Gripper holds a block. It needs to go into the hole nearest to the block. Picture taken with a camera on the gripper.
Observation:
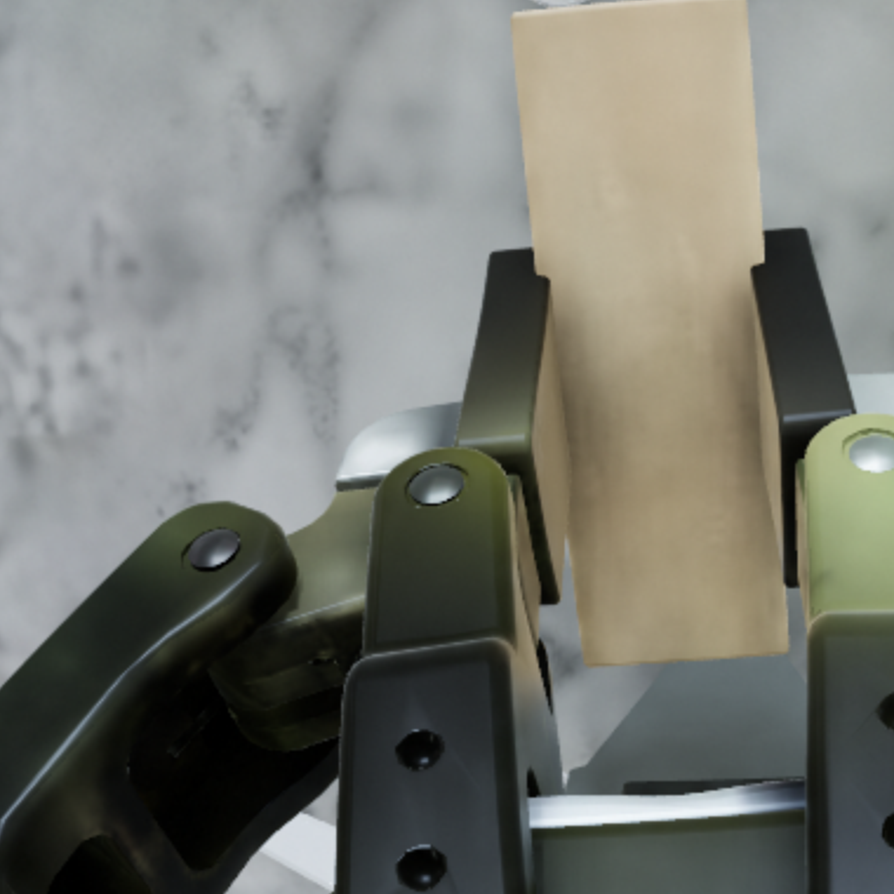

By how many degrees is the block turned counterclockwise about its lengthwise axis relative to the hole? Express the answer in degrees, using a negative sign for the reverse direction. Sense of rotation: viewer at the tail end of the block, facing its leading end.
3
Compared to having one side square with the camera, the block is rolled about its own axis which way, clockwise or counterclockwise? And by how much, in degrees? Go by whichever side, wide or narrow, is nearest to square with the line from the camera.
clockwise, 3°
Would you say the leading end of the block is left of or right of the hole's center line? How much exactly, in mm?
left, 2.7 mm
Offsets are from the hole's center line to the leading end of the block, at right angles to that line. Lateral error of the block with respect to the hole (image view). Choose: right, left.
Left
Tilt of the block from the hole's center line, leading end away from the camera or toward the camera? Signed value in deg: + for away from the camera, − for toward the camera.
3
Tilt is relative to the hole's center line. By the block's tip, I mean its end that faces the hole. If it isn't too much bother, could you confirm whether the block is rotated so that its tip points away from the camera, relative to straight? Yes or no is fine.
Yes
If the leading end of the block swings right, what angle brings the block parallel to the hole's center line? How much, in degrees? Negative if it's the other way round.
-1
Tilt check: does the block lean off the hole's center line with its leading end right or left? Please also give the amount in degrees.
right, 1°
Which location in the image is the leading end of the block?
x=686, y=634
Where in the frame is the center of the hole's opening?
x=719, y=813
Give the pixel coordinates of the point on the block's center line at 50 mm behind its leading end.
x=650, y=233
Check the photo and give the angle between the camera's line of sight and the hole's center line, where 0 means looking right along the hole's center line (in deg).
57°
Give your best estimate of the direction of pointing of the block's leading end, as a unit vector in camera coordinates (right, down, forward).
[0.07, 0.94, 0.33]
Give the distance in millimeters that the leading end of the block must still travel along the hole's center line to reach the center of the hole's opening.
27.0 mm
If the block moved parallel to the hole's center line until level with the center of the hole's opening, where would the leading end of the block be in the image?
x=699, y=816
